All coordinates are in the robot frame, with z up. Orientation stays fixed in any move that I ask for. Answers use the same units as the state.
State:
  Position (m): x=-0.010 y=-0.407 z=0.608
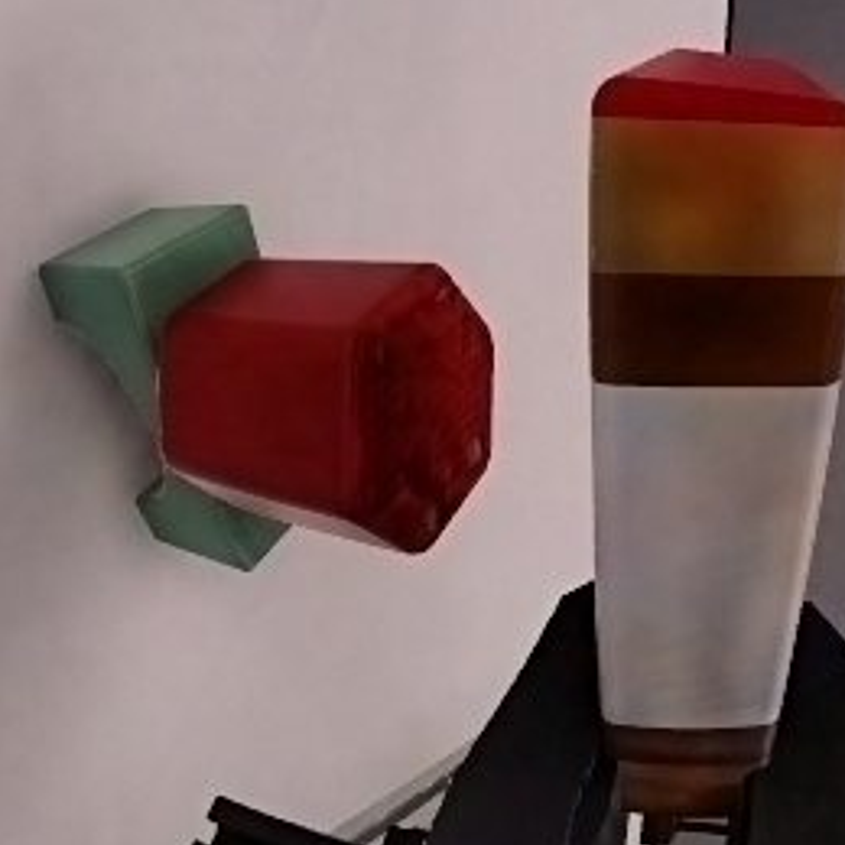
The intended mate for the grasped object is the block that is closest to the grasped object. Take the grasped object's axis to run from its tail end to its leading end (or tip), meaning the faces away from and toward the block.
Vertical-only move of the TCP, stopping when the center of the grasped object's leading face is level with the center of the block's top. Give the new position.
x=-0.010 y=-0.407 z=0.573
